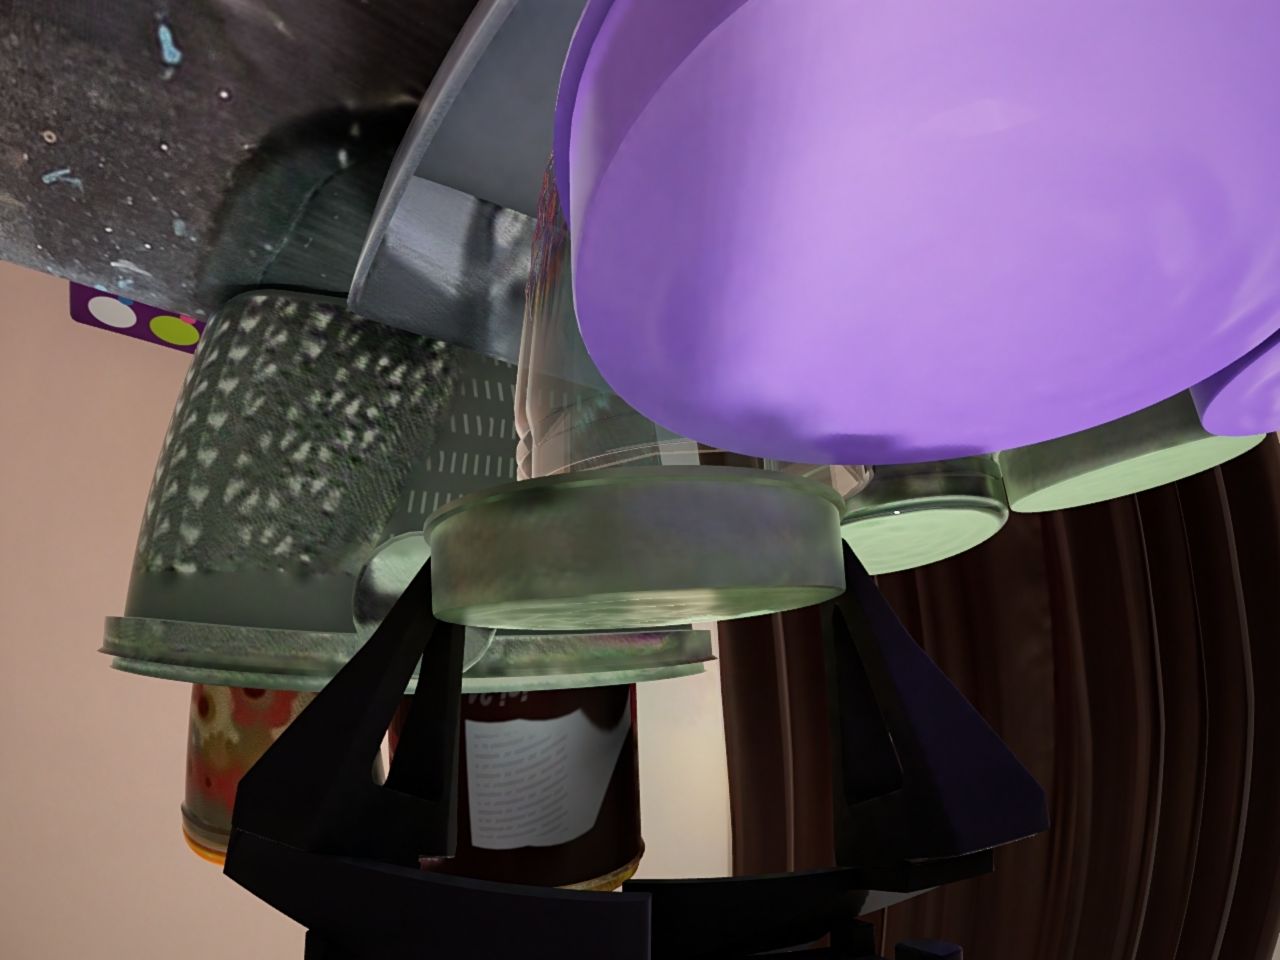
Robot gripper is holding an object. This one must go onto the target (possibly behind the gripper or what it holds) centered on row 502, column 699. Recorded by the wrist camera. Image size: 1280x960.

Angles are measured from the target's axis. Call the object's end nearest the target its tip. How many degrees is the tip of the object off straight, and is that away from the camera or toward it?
2°, away from the camera
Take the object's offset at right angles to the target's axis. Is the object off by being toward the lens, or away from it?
Toward the lens, 8.2 mm.
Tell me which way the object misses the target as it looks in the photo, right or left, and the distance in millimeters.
Left, 16.1 millimeters
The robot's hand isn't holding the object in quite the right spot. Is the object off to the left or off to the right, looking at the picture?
It's off to the left.
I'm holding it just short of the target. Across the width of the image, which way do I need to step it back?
To the right.
